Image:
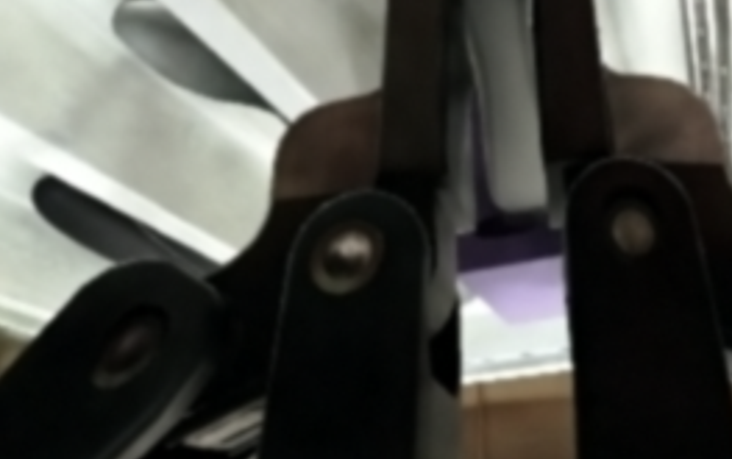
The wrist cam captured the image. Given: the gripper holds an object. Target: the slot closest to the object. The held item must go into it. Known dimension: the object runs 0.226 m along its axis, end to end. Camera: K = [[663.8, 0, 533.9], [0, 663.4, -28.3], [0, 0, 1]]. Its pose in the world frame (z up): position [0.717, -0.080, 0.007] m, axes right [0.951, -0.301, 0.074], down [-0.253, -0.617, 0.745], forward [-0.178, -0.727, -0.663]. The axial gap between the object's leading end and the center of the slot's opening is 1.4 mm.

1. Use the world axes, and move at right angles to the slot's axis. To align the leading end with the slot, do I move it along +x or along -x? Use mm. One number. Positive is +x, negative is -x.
-7
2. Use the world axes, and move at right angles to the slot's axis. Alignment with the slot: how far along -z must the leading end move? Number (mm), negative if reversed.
-2
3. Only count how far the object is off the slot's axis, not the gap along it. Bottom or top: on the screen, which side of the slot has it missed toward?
top
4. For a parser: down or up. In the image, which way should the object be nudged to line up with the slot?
down
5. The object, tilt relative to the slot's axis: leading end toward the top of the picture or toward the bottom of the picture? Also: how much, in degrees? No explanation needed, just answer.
up, 3°
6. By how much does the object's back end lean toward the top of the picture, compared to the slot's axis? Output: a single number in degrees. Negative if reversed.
-3
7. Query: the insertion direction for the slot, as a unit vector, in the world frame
[-0.06, -1.00, 0.00]
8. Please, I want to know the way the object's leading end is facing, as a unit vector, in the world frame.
[-0.25, -0.97, -0.06]
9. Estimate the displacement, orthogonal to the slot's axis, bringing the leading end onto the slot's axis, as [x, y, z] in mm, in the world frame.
[-7.3, 0.4, 2.2]
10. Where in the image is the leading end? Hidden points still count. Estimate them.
(533, 209)
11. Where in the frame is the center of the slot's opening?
(509, 223)
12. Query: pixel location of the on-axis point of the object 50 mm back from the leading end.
(521, 131)
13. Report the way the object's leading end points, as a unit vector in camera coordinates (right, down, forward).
[0.05, 0.61, 0.79]
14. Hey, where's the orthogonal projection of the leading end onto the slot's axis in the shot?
(507, 221)
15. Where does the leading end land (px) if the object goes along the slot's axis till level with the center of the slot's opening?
(534, 211)
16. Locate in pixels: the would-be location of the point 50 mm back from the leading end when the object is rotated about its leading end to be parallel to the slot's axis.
(476, 124)
